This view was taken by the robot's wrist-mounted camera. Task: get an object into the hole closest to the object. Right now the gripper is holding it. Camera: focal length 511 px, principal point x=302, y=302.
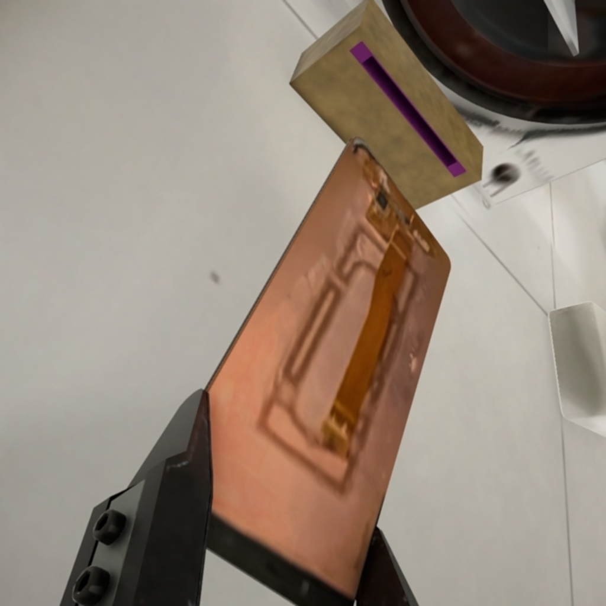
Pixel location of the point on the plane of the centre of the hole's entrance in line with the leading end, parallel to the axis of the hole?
x=424, y=93

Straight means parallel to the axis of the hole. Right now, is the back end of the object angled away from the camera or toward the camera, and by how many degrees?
Toward the camera, 4.6 degrees

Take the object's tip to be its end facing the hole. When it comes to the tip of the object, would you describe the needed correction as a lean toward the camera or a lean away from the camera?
Toward

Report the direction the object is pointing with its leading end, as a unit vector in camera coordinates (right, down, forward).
[0.37, -0.73, 0.58]

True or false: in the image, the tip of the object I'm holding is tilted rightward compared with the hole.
True

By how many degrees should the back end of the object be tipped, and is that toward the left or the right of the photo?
8.3°, toward the right.

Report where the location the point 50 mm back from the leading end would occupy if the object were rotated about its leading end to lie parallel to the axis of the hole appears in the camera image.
x=390, y=299

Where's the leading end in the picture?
x=406, y=202

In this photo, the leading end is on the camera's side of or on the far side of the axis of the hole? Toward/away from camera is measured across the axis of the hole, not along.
camera's side

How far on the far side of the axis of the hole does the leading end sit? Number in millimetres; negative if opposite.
-13.5

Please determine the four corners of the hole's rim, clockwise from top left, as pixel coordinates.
x=361, y=63, x=371, y=55, x=457, y=161, x=447, y=166

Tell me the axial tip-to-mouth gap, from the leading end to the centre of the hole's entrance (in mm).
77.7 mm

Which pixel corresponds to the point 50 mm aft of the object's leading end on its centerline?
x=371, y=288

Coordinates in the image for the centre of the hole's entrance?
x=412, y=115
